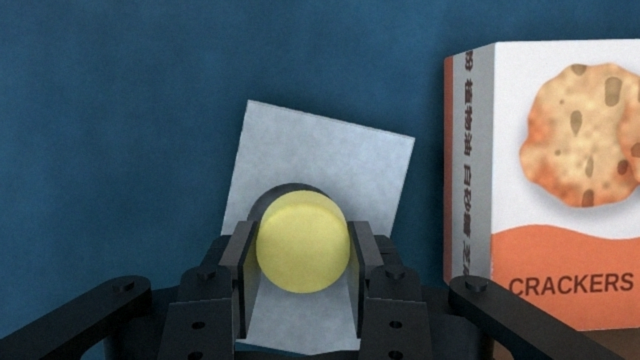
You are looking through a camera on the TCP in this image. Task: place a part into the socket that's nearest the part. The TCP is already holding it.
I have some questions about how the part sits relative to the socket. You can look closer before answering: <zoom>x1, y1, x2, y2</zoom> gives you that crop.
<zoom>220, 110, 410, 300</zoom>
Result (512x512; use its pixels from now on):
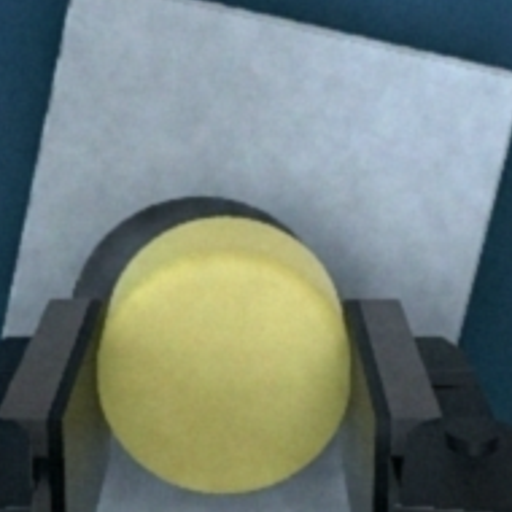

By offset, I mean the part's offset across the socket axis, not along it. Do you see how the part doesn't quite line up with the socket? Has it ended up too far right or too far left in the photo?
It's ended up too far right.

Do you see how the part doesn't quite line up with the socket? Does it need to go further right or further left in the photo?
It needs to go further left.

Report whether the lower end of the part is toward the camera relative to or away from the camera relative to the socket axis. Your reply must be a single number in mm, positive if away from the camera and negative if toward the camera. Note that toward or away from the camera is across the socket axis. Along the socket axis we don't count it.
-0.8

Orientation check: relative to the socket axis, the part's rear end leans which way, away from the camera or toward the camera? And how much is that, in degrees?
away, 2.8°

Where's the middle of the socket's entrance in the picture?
[201, 325]

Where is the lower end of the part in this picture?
[225, 330]

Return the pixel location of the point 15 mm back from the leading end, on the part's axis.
[224, 371]

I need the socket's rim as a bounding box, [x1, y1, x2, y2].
[69, 196, 331, 450]

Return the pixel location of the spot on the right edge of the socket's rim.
[332, 322]

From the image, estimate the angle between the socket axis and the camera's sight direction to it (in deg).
15.5°

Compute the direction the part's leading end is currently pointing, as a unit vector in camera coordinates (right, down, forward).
[-0.03, -0.21, 0.98]

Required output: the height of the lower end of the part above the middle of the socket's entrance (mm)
5.6 mm

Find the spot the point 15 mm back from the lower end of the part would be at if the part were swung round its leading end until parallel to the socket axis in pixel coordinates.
[226, 365]

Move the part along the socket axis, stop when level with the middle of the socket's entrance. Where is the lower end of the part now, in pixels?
[224, 319]
